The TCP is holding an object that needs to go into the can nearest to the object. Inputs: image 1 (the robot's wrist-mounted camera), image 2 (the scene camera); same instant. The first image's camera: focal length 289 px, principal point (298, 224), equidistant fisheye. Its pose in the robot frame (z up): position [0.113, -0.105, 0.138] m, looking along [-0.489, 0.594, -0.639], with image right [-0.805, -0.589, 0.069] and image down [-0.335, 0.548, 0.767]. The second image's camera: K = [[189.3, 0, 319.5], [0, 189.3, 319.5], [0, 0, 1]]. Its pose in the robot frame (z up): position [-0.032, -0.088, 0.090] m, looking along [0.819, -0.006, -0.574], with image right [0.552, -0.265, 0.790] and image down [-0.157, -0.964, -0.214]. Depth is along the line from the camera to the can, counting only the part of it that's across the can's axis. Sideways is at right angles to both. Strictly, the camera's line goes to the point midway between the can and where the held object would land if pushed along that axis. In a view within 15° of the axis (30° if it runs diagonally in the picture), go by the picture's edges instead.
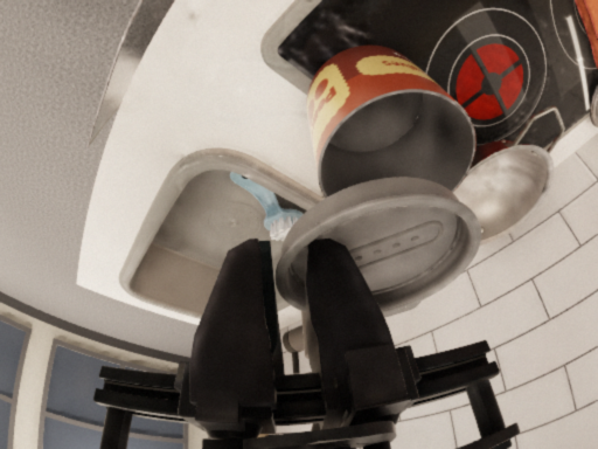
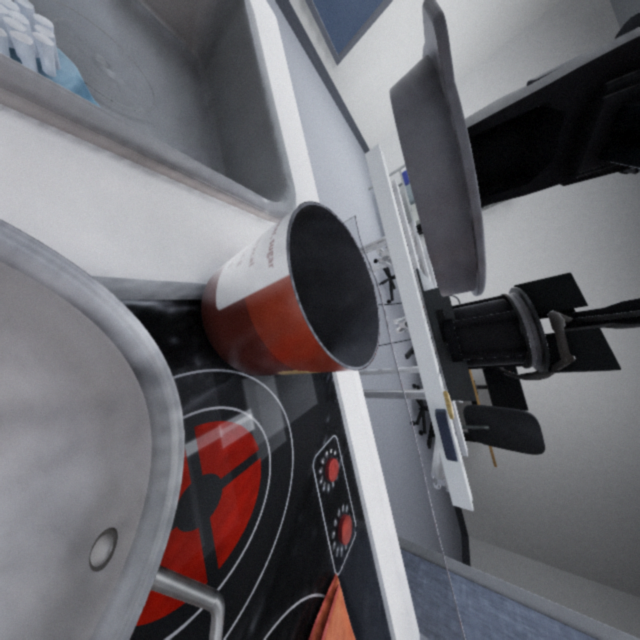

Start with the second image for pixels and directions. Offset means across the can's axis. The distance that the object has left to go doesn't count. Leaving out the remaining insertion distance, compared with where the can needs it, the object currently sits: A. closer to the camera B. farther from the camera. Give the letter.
B

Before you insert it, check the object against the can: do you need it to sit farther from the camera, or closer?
Closer

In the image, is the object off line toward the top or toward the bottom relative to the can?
Toward the top

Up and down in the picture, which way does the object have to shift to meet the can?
Down

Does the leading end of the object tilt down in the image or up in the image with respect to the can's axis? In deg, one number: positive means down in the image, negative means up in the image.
-1

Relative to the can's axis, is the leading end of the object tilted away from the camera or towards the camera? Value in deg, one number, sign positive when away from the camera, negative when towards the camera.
0

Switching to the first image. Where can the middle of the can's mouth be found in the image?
(402, 167)

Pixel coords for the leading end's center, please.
(376, 248)

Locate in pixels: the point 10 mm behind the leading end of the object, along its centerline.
(383, 274)

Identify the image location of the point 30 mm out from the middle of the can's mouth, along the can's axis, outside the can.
(430, 228)

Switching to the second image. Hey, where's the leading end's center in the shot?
(418, 209)

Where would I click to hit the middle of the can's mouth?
(347, 285)

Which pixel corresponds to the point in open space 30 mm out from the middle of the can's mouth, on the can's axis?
(433, 254)

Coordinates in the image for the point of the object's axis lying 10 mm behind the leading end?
(454, 192)

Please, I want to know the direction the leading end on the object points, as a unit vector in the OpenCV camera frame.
[-0.80, 0.20, 0.57]

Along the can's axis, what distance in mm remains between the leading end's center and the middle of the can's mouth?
29.3 mm

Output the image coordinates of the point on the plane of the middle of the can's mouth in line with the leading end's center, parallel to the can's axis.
(344, 246)

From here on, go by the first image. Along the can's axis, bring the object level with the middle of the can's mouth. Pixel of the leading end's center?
(358, 186)
